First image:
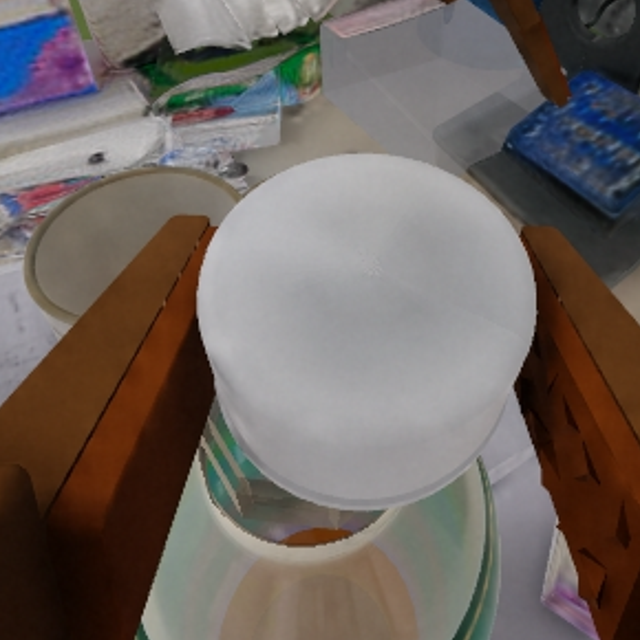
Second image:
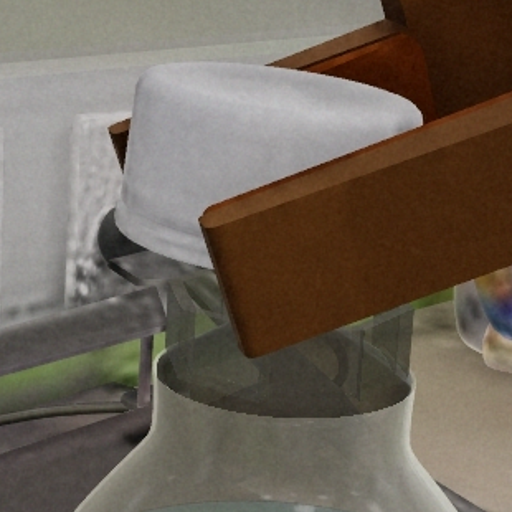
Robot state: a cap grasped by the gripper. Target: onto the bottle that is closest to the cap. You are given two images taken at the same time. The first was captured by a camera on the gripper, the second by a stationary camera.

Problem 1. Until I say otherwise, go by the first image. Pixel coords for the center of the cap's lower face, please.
[364, 349]
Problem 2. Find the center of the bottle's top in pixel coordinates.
[310, 381]
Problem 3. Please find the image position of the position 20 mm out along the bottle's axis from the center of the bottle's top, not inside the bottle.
[306, 266]
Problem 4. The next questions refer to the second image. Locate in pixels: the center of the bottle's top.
[289, 294]
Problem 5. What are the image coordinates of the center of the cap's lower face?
[260, 239]
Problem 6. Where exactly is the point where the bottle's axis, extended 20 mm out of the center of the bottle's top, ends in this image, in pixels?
[302, 99]
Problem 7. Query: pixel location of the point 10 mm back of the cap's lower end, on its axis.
[273, 145]
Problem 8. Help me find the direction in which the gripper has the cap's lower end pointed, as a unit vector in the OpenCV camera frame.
[-0.13, 0.97, 0.22]
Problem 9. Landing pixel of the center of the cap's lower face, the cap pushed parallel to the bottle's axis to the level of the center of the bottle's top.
[258, 278]
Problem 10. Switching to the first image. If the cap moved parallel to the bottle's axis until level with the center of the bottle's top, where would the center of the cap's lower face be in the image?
[362, 369]
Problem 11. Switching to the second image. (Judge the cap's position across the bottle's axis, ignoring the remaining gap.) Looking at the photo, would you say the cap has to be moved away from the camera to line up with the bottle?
No
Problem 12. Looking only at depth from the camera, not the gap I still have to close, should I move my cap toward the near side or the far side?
Toward the near side.
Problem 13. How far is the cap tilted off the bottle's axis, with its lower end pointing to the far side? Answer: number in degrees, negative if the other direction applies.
-1
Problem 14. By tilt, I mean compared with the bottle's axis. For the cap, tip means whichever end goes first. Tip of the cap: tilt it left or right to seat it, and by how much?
Right by 4°
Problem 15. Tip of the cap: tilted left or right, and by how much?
Left by 4°
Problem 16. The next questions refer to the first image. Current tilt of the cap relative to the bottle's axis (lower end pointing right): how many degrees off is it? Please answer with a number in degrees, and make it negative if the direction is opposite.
+1
